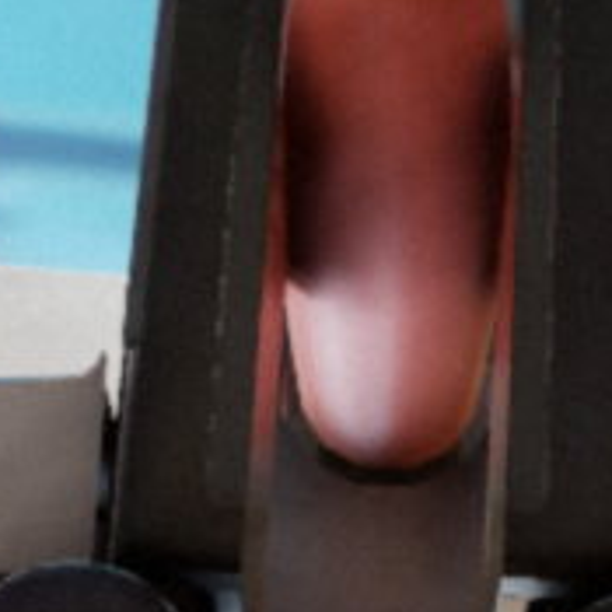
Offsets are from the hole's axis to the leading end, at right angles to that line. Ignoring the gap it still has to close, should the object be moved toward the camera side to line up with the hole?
No
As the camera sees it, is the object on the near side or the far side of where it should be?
the near side
